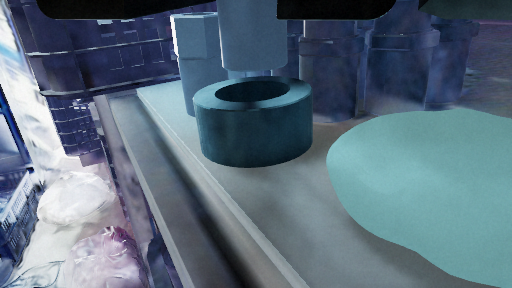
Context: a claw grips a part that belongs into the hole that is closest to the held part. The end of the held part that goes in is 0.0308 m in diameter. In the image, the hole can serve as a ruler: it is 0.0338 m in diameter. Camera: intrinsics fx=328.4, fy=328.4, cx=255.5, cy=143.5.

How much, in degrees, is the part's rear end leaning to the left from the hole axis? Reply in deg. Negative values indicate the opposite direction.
-1

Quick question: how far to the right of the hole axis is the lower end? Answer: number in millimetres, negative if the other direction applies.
2.2

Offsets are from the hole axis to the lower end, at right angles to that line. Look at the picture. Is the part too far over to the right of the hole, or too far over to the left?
right

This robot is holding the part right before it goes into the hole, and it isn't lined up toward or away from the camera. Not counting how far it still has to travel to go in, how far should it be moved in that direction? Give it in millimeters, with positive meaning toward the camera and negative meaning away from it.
+14.4 mm
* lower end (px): (255, 65)
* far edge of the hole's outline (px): (251, 81)
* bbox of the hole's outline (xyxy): [214, 80, 290, 102]
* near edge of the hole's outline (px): (252, 101)
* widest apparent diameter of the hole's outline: 76 px
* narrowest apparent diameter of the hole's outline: 21 px
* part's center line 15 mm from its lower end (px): (253, 32)
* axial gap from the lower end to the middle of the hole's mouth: 7.9 mm
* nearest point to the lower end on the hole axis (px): (250, 72)
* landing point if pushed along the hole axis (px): (256, 82)
